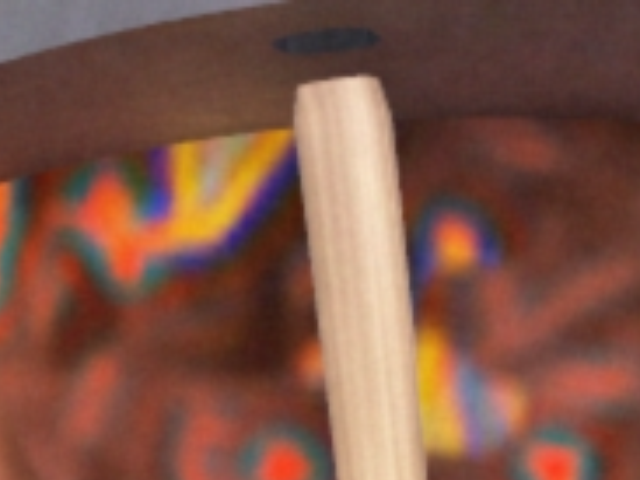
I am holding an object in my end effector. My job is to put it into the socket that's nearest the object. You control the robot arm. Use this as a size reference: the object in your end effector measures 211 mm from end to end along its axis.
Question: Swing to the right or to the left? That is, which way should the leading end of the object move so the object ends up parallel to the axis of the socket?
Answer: Right
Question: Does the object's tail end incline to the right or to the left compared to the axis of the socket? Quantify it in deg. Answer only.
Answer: 3 deg right
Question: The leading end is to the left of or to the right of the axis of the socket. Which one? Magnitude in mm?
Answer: 1 mm right
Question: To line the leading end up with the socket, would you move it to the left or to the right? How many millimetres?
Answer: 1 mm left
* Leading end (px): x=339, y=84
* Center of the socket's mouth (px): x=326, y=41
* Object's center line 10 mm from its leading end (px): x=358, y=251
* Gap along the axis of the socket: 3 mm
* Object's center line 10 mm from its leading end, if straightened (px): x=350, y=251
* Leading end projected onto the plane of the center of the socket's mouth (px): x=335, y=33
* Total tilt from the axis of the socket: 4 deg
